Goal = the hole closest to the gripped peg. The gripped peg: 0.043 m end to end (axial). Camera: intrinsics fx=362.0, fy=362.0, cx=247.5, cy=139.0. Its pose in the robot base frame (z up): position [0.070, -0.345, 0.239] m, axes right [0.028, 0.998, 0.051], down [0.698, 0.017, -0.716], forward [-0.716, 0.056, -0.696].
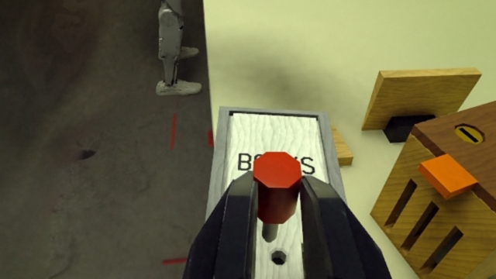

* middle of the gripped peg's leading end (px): (268,239)

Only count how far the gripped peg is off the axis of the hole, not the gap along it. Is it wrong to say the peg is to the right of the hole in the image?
Yes

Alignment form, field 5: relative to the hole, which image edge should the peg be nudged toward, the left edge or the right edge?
Right edge

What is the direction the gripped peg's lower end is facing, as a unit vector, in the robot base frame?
[-0.01, 0.03, -1.00]

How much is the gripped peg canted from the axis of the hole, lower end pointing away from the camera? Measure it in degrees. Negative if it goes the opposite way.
1

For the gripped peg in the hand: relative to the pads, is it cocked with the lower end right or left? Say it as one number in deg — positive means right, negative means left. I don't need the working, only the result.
-3
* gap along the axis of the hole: 3.0 cm
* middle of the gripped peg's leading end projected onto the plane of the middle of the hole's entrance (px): (262,274)
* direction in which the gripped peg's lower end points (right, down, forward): [-0.02, 0.71, 0.70]
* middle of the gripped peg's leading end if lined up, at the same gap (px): (287,221)

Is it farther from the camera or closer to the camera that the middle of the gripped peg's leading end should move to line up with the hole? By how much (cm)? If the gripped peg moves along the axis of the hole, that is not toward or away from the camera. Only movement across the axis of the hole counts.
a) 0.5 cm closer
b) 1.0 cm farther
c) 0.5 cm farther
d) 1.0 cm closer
b

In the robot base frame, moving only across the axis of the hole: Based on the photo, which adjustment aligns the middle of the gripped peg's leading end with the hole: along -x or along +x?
-x
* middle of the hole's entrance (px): (279,256)

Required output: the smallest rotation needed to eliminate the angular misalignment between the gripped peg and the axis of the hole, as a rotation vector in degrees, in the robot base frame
[-2, 0, 0]
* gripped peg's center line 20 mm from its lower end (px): (272,210)
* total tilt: 2 degrees
